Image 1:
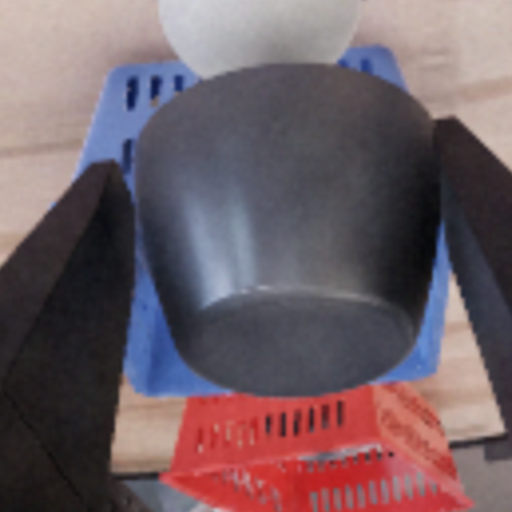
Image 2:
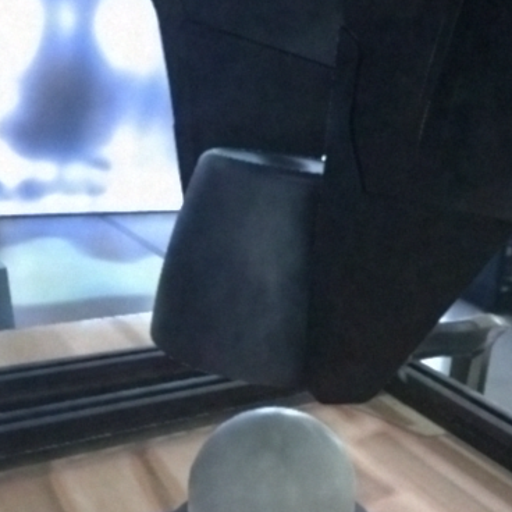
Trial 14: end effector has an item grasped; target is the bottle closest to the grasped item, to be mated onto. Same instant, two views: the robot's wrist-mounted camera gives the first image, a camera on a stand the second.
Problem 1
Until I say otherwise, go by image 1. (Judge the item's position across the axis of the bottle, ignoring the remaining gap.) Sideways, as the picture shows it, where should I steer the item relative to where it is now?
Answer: Further left
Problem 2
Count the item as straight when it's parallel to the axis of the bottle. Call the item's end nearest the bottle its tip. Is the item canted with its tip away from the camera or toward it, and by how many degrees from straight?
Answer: Tip away from the camera, 5°
